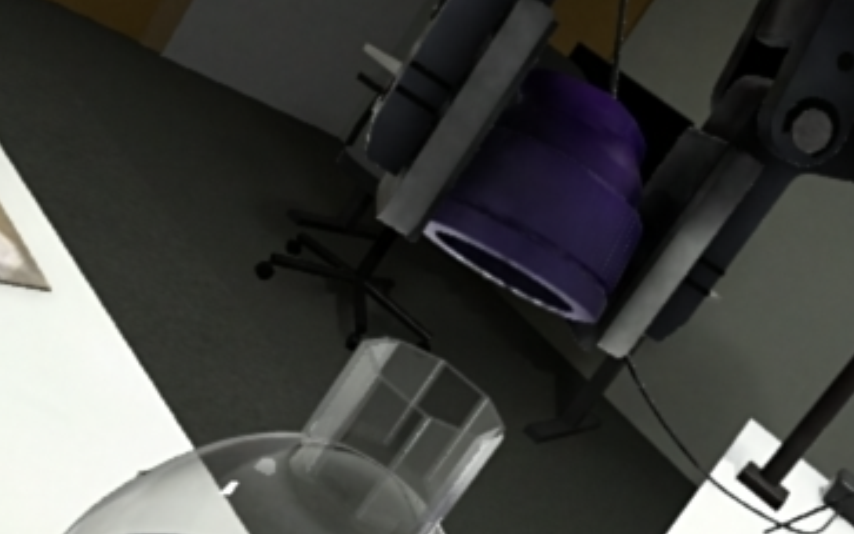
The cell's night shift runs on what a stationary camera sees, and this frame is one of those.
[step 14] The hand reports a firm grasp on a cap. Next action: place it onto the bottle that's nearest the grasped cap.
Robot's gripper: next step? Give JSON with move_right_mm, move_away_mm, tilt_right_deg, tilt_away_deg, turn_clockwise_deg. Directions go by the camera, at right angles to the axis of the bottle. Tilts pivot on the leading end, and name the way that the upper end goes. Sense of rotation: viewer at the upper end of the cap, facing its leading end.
{"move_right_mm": 1.5, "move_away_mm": 1.3, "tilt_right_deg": 6, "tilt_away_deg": -18, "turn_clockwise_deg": 0}
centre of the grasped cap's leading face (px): (503, 273)
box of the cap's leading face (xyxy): [411, 218, 595, 325]
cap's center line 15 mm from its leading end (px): (551, 189)
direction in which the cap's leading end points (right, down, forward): [-0.48, 0.87, -0.11]
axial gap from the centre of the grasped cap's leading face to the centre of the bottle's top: 21.5 mm
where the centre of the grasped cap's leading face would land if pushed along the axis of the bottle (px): (426, 382)
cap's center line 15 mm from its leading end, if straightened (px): (560, 192)
